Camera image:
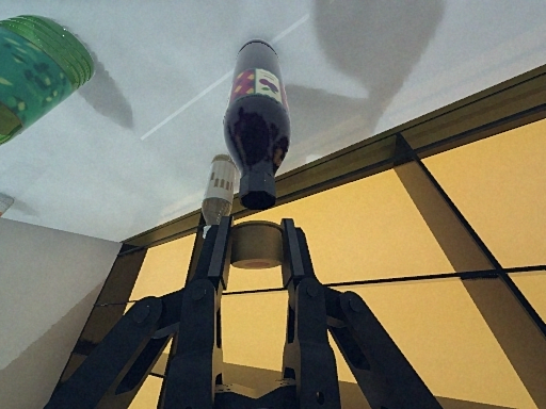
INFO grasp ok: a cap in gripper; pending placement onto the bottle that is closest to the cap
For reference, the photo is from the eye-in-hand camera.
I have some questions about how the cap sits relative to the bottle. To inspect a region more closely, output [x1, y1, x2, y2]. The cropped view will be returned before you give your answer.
[200, 160, 330, 290]
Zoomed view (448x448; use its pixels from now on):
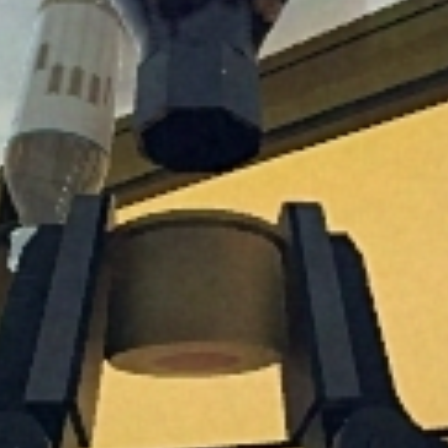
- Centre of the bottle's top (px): [199, 144]
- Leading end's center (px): [198, 247]
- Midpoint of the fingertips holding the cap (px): [197, 252]
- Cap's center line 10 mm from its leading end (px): [197, 302]
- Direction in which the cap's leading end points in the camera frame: [-0.04, -0.85, 0.53]
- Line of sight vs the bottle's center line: 57°
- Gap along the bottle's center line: 20.4 mm
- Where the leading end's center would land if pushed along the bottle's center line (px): [199, 153]
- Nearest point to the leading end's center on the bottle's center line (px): [197, 240]

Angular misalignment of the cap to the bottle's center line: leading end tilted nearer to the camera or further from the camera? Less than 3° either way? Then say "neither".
neither

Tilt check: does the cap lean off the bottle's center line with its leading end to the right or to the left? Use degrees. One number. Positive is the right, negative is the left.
0

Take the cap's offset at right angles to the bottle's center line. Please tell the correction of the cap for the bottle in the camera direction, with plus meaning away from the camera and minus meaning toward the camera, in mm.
-3.5 mm

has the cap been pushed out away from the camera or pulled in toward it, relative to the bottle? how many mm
pushed out away from the camera, 3.5 mm
